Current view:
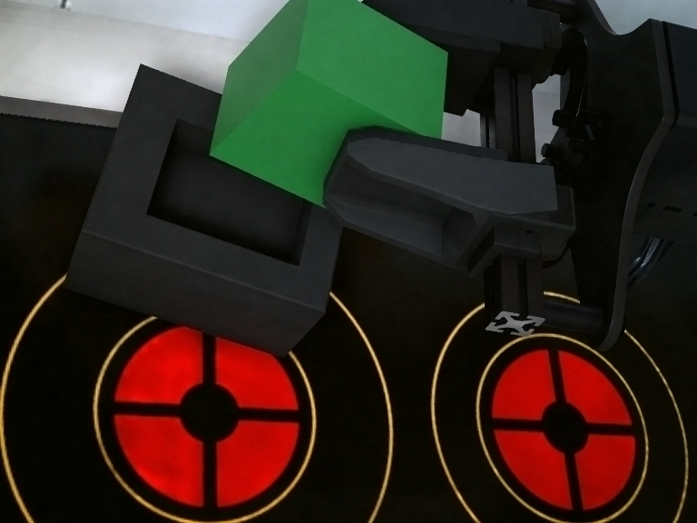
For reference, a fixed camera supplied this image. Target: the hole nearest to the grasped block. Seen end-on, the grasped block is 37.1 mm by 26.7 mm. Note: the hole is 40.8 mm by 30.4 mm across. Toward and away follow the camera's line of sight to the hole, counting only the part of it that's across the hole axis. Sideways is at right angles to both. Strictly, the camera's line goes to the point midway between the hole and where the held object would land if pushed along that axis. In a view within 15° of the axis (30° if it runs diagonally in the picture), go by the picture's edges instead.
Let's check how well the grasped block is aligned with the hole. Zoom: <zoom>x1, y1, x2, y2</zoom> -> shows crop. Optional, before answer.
<zoom>90, 10, 500, 420</zoom>
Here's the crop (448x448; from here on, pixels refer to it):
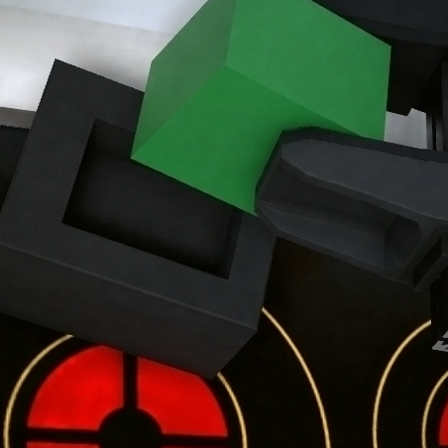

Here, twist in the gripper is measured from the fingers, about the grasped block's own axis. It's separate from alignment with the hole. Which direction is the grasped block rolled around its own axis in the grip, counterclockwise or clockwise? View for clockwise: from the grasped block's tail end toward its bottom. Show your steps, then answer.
Across its bottom, its midline runs from (141, 108) to (282, 176)
Square in the fingers, that would run from (140, 112) to (283, 172)
So it's rolled about 4° clockwise
=> Clockwise

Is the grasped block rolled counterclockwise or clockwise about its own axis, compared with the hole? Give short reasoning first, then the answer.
Across its bottom, its midline runs from (141, 108) to (282, 176)
Matched to the hole, that would run from (141, 104) to (282, 180)
So it's rolled about 3° counterclockwise
=> Counterclockwise

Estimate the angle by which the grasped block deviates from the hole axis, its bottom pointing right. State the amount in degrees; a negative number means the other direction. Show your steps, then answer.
Bottom at (214, 143)
30 mm back along its center line: (289, 76)
If it were straight, that would be at (260, 67)
The difference has a component of 29.9 px right
At about 4.98 px/mm, that's 29.9 / 4.98 = 6.0 mm
Its tail end leans asin(6.0 / 30) = 12° that way, so its bottom points left
=> -12

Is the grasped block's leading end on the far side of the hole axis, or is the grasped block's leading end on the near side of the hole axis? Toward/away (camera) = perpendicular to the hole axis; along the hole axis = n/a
Far side

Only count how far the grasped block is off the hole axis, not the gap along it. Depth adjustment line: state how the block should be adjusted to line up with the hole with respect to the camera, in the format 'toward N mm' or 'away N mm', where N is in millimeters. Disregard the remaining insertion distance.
toward 4.5 mm

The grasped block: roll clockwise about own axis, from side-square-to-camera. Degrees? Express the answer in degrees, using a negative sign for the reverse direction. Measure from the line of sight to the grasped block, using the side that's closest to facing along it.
-30

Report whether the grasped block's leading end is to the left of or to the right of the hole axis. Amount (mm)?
4.1 mm right

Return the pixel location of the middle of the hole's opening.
(161, 198)

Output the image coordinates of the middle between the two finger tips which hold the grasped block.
(272, 103)

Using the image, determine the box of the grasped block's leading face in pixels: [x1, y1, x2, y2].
[130, 61, 288, 225]

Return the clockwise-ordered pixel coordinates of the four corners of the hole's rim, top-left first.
(95, 117), (251, 175), (228, 280), (61, 222)

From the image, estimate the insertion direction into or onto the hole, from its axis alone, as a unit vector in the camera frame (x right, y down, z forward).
[-0.36, 0.41, 0.84]

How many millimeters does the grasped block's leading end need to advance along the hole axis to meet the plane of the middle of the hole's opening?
23.4 mm

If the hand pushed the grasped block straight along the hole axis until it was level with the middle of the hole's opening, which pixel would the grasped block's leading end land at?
(183, 193)

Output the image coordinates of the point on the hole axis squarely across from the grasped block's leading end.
(189, 148)
